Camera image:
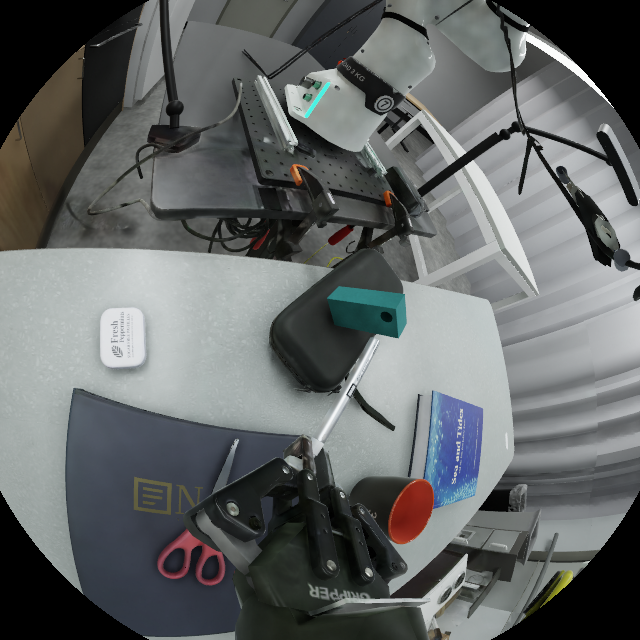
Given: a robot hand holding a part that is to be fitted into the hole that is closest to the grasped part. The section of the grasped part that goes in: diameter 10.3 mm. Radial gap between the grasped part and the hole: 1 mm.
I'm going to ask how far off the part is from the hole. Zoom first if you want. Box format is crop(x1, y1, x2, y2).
crop(330, 300, 430, 400)
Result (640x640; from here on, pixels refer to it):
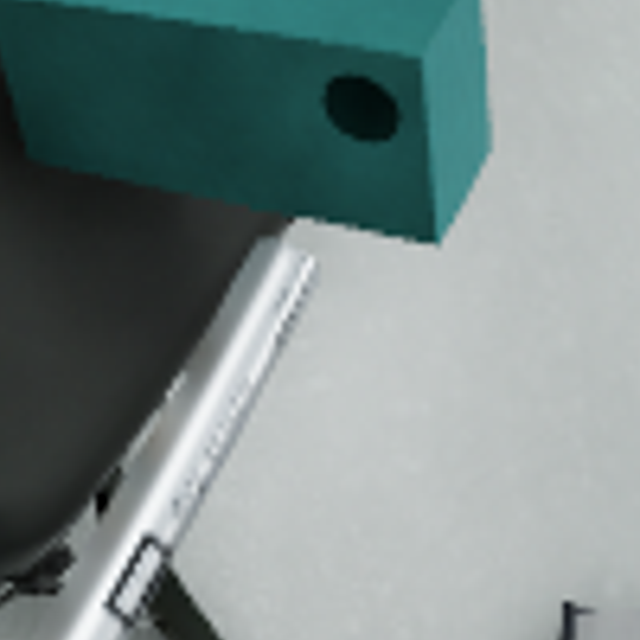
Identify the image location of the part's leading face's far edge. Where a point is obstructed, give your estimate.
(276, 276)
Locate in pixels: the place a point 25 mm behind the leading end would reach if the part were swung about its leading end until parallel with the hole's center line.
(205, 385)
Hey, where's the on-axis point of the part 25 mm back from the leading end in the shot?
(211, 405)
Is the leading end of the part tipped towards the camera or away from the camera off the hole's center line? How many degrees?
8° towards
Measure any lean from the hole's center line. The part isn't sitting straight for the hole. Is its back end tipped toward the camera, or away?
Away
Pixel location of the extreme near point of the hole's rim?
(377, 83)
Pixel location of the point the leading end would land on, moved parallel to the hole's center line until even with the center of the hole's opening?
(359, 150)
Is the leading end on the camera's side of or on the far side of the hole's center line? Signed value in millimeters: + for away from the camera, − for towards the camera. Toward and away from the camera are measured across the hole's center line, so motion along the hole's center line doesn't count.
7.4
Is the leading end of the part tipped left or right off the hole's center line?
left
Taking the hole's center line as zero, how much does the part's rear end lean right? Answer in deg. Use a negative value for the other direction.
5
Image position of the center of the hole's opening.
(361, 109)
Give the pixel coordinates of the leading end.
(287, 260)
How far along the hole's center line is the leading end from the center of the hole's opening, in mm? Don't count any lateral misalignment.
25.3 mm
